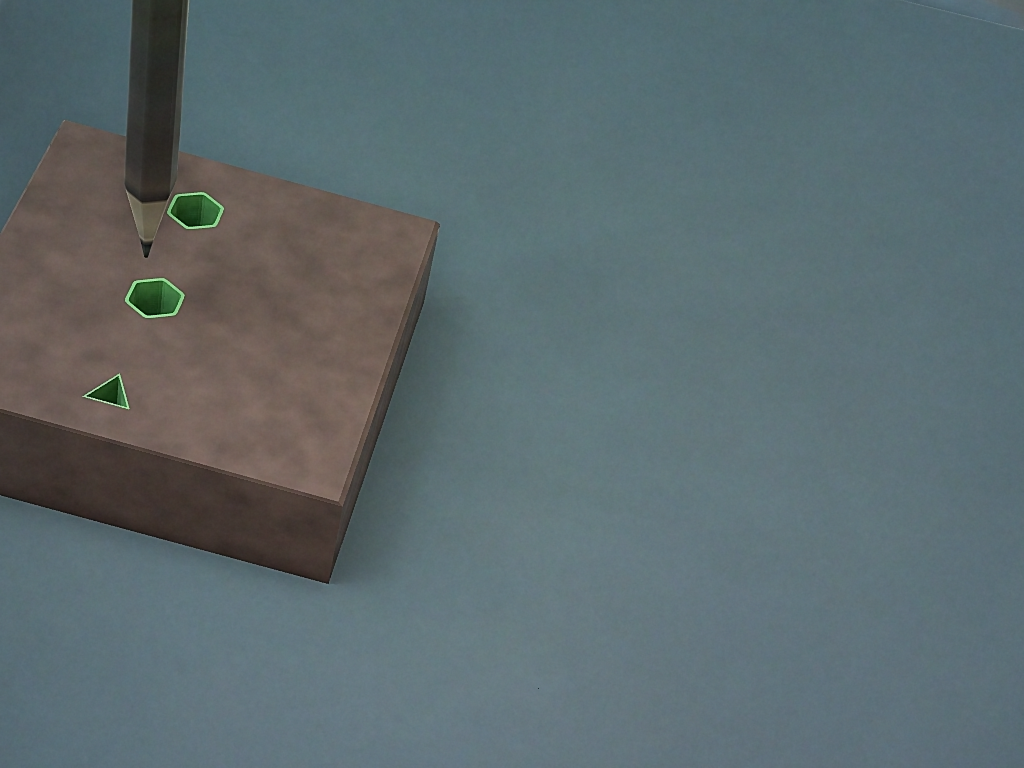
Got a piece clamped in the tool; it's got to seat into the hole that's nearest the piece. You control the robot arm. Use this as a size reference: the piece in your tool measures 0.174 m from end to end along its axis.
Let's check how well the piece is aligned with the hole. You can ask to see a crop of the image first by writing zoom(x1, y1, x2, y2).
zoom(40, 80, 350, 390)
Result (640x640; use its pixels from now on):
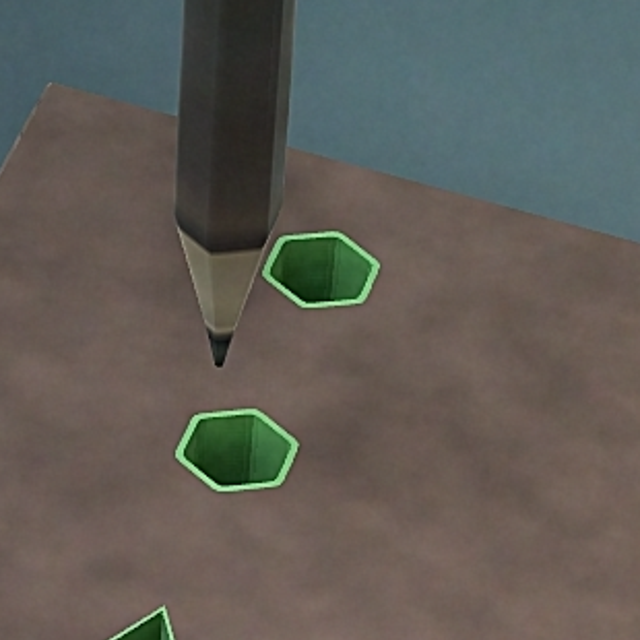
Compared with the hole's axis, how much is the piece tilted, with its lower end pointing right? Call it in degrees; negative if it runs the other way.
0
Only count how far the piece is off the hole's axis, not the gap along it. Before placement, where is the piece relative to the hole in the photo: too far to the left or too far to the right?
It's too far to the left.
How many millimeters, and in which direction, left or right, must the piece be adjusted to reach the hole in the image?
1.7 mm, right
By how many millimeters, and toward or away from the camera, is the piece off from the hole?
0.6 mm away from the camera.
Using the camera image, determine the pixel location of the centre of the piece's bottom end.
x=219, y=364
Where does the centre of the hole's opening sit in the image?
x=237, y=449
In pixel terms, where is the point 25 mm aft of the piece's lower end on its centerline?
x=234, y=96
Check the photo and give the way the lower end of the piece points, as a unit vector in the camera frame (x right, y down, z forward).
[-0.16, 0.66, 0.73]
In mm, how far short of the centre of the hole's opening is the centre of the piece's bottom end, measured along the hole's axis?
7.8 mm
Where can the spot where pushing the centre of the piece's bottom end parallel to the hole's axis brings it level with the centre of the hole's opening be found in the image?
x=213, y=441
